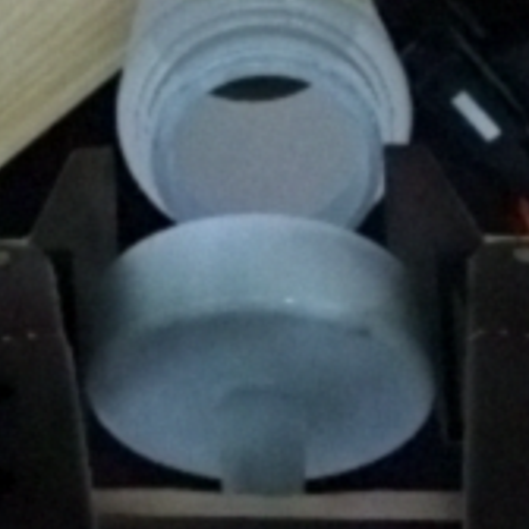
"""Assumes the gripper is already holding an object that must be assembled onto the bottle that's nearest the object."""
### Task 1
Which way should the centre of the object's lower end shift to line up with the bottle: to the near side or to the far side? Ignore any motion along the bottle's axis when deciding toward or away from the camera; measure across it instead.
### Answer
Near side
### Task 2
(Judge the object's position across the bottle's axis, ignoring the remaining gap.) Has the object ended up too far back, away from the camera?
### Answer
Yes
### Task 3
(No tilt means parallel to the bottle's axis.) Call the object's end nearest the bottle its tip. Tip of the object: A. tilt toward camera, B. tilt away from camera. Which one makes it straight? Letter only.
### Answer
B
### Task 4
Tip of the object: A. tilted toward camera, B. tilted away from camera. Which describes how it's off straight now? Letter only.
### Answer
A
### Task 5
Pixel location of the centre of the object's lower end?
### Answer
(255, 313)
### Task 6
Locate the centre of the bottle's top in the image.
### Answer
(267, 168)
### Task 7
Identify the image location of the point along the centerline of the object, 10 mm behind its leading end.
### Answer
(259, 397)
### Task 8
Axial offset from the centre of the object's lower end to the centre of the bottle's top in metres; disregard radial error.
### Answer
0.025 m
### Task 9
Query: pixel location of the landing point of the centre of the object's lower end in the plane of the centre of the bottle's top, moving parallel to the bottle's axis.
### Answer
(248, 194)
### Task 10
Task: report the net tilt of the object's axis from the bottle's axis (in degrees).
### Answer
20
